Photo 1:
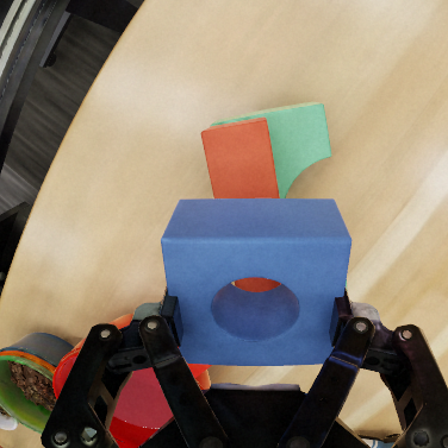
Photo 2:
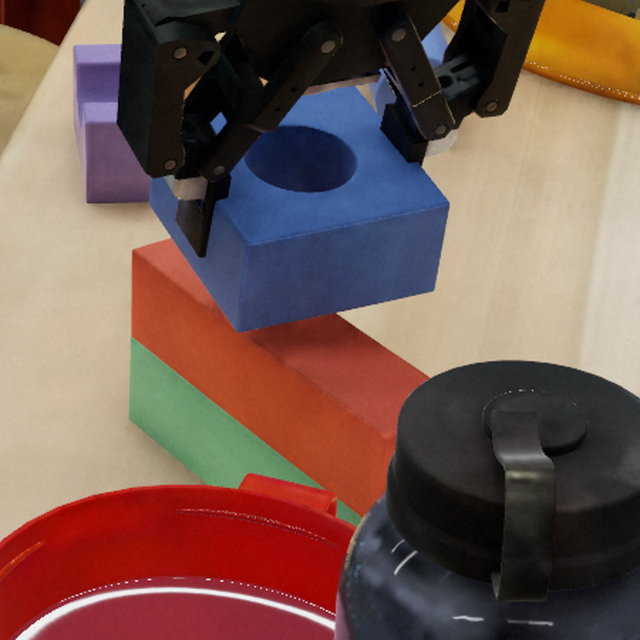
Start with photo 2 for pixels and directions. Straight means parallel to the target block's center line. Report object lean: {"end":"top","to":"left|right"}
{"end":"top","to":"right"}
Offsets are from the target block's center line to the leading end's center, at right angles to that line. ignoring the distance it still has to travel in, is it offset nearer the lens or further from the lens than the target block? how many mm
further from the lens, 4.5 mm
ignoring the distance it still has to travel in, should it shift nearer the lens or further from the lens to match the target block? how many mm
nearer the lens, 4.5 mm
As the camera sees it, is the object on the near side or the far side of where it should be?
the far side
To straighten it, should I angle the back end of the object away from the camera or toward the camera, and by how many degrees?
Away from the camera, 7.6 degrees
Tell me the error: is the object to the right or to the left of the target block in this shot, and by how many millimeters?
To the left, 2.9 millimeters
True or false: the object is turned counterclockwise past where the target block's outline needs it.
False
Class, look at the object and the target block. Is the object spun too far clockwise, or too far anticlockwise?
clockwise
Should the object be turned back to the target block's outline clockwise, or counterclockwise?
counterclockwise
